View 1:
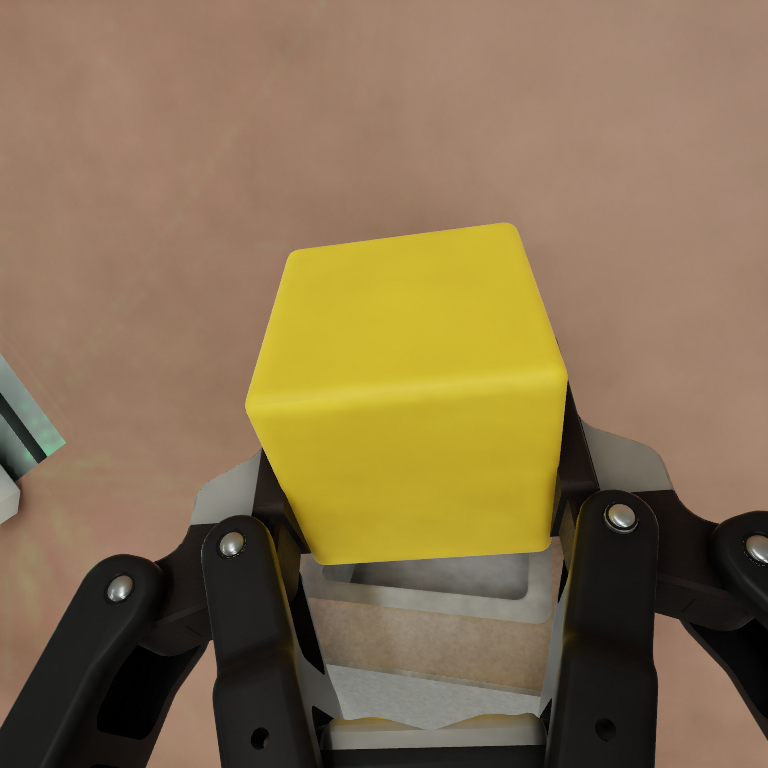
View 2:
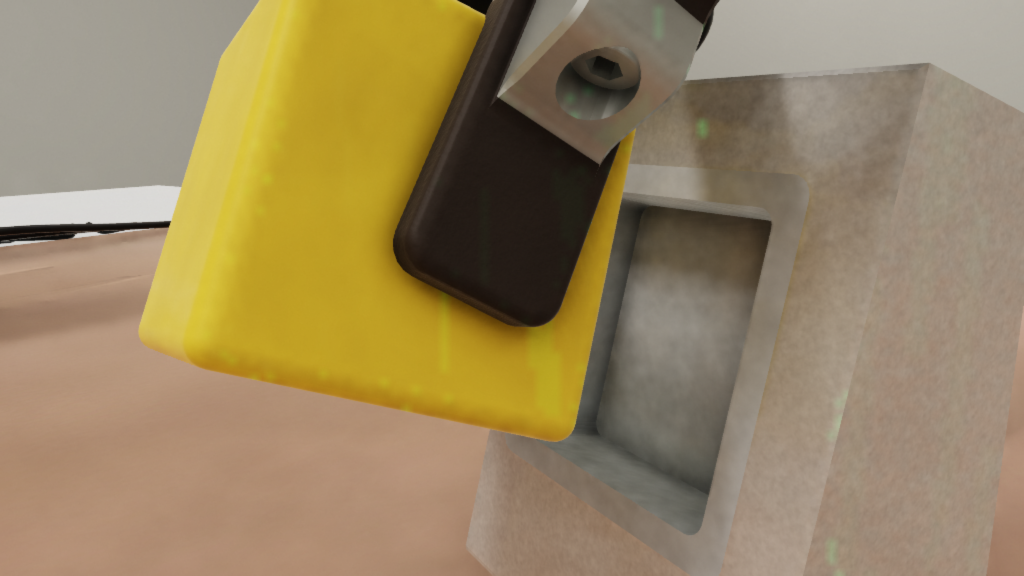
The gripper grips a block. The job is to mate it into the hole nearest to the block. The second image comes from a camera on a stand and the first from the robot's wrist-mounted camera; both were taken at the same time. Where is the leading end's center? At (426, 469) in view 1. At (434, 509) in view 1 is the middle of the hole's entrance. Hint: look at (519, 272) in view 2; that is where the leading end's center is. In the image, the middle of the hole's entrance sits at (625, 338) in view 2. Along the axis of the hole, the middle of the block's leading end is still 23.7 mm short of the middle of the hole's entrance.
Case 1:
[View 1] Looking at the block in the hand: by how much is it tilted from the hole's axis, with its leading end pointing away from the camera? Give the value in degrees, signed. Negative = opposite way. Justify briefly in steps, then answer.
If it were straight, the block would be seen about 47° from end-on
It's seen about 39° from end-on
Its tail end leans 47 - 39 = 8° nearer to the camera, so its leading end points further from the camera
Answer: +8
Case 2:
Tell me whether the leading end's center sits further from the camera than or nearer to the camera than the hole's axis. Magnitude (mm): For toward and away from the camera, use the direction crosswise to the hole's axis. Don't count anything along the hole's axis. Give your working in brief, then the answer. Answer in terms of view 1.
View 1: leading end at (426, 469), hole at (434, 509)
View 2: leading end at (519, 272), hole at (625, 338)
Let g be the gap along the axis, d the offset away from view 1's camera, and s the offset to the right in view 1
s ≈ -0.3 mm
In view 1 it looks 9.7 mm out along the axis: 0.68 g + 0.73 d = 9.7
In view 2 it looks -8.8 mm across the axis (down is positive): 0.99 d + 0.14 s = -8.8
Solving: g = 23.8 mm, d = -8.8 mm
Answer: Nearer, 8.8 mm
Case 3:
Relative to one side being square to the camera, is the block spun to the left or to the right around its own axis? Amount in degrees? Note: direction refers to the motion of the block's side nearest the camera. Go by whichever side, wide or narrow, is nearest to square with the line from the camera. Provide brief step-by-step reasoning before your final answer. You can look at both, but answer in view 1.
Across its leading end, its midline runs from (326, 477) to (529, 460)
Square to the camera, that would run from (326, 484) to (527, 453)
So it's rolled about 5° to the left
Answer: Left, 5 degrees
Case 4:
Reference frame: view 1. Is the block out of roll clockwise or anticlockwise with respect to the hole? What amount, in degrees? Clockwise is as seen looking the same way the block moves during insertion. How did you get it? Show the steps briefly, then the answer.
Across its leading end, its midline runs from (326, 477) to (529, 460)
Matched to the hole, that would run from (330, 461) to (531, 477)
So it's rolled about 11° anticlockwise
Answer: Anticlockwise, 11 degrees
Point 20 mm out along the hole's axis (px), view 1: (424, 456)
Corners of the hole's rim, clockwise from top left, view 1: (370, 445), (532, 449), (527, 601), (318, 579)
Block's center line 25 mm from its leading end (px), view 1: (414, 396)
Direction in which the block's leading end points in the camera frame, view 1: [0.15, 0.73, 0.67]
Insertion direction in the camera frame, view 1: [0.18, 0.82, 0.55]
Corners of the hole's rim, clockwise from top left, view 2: (571, 186), (775, 209), (697, 542), (520, 429)
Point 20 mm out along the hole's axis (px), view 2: (534, 327)
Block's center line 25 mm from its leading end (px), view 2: (381, 225)
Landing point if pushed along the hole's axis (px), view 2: (627, 290)
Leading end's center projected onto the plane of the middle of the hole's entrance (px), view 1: (437, 533)
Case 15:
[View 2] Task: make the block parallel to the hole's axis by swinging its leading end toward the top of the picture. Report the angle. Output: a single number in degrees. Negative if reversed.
+8
